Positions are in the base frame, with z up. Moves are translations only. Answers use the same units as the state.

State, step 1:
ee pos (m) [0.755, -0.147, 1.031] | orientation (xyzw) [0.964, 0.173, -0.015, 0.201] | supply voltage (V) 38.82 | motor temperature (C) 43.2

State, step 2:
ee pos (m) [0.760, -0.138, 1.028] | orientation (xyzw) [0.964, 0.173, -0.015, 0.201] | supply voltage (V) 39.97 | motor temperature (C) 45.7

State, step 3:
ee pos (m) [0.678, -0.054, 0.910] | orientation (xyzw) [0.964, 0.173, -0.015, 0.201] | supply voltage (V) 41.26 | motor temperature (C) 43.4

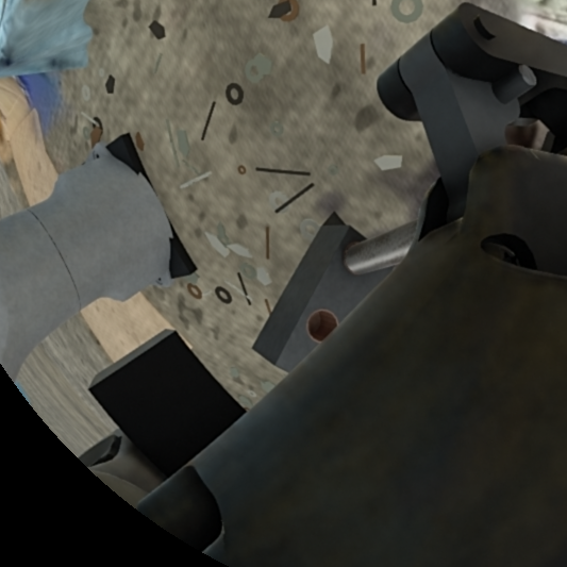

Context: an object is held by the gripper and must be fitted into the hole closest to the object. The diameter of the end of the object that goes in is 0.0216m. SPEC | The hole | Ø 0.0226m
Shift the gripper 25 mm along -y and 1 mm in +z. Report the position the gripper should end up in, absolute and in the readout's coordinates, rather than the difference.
[0.678, -0.079, 0.911]
